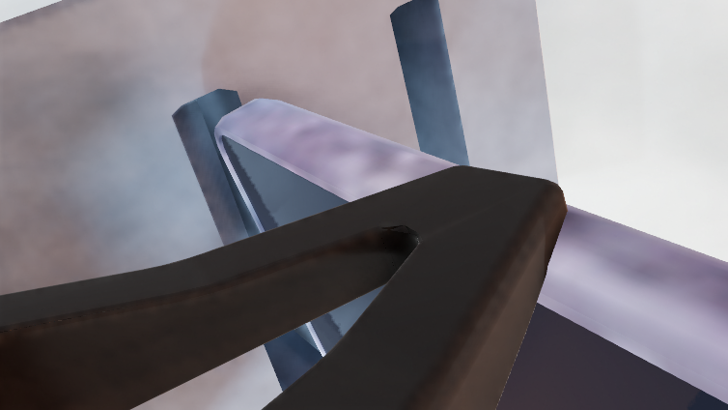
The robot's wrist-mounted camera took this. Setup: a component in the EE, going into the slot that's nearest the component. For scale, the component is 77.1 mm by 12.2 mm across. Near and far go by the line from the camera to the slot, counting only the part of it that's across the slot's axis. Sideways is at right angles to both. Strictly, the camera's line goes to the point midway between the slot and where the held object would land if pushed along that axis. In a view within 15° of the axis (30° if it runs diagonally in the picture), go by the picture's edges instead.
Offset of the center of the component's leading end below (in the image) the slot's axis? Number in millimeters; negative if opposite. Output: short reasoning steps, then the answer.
Leading end at (300, 257), slot at (262, 256)
Gap along the axis ≈ 11.7 mm
Pushed straight in, it lands at (274, 239)
Its miss has a component of 20.5 px up in the image
Scale that way ≈ 4.45 px/mm
Offset = 20.5 / 4.45 = 4.6 mm
So: -4.6

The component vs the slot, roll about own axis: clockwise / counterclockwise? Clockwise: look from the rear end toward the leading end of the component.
Counterclockwise

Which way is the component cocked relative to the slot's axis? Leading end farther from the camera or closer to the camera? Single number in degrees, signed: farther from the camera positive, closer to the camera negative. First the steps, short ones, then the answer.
If it were straight, the component would be seen about 38° from end-on
It's seen about 33° from end-on
Its rear end leans 38 - 33 = 5° closer to the camera, so its leading end points farther from the camera
So: 5

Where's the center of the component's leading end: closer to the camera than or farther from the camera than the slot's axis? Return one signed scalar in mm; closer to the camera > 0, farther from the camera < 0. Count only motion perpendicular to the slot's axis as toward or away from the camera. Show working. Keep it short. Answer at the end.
Leading end at (300, 257), slot at (262, 256)
Gap along the axis ≈ 11.7 mm
Pushed straight in, it lands at (274, 239)
Its miss has a component of 0.6 px farther from the camera
Scale that way ≈ 3.61 px/mm
Offset = 0.6 / 3.61 = 0.2 mm
So: -0.2
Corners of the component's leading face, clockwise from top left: (210, 136), (261, 108), (372, 353), (334, 382)
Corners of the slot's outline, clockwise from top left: (169, 110), (233, 81), (333, 367), (286, 400)
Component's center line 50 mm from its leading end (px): (438, 359)
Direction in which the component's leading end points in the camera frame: [-0.51, -0.26, 0.82]
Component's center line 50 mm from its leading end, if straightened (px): (457, 361)
